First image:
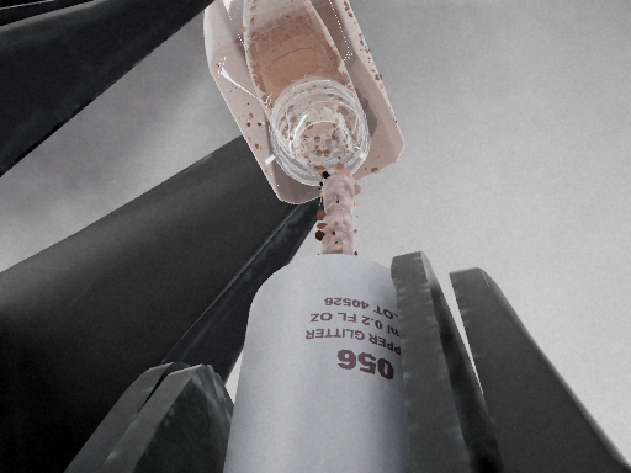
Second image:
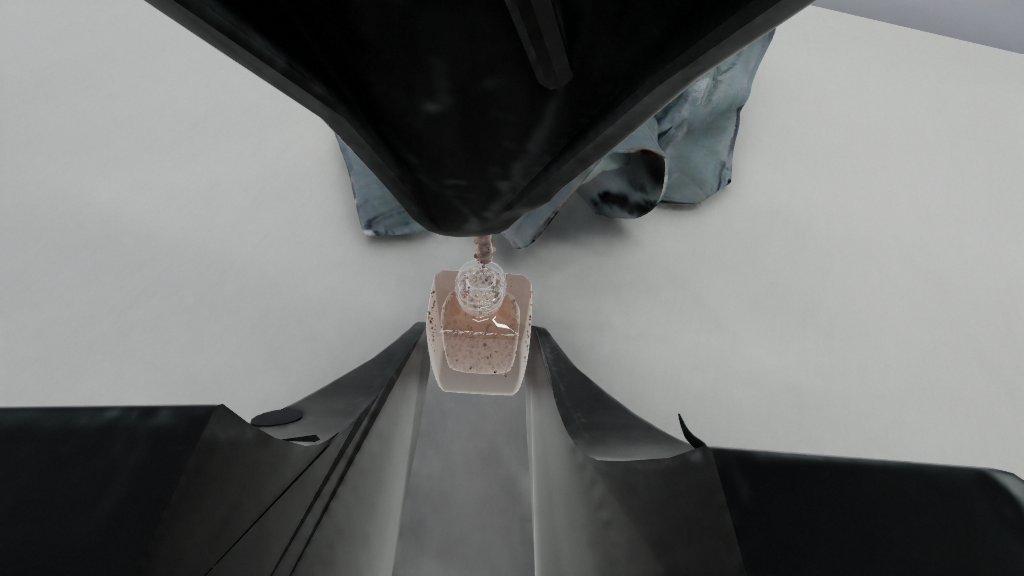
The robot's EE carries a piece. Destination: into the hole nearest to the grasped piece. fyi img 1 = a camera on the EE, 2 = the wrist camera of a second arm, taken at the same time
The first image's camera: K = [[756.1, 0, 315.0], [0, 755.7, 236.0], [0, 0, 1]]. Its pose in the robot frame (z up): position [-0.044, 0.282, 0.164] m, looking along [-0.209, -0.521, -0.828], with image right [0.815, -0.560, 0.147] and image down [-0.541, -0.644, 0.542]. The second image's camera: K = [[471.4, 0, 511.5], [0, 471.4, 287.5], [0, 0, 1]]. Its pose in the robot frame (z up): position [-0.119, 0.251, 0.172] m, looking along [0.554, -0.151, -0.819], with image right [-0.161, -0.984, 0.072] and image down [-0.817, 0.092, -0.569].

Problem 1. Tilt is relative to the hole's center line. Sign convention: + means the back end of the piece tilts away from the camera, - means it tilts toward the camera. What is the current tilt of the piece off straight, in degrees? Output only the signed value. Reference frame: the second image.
-10
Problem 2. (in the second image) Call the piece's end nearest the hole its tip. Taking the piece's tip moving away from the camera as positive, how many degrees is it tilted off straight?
10°
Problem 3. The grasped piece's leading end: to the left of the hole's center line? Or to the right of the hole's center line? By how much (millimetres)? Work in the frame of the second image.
right, 0.6 mm
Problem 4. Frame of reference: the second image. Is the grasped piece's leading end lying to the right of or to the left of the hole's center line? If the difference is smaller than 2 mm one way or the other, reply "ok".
ok
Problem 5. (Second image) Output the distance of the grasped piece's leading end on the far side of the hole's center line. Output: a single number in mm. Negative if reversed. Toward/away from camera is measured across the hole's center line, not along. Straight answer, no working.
0.5
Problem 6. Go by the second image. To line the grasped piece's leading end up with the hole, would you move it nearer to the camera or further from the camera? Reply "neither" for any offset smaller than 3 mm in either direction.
neither
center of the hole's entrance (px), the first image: x=324, y=148
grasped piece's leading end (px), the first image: x=338, y=173
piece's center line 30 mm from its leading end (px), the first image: x=334, y=361
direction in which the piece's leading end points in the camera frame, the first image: [0.04, -0.56, 0.83]
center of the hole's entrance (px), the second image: x=480, y=276
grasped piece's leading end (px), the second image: x=484, y=258
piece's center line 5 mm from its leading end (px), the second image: x=482, y=247
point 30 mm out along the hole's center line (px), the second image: x=483, y=175
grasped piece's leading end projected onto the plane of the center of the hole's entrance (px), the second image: x=483, y=274
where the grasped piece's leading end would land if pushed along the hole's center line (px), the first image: x=330, y=149
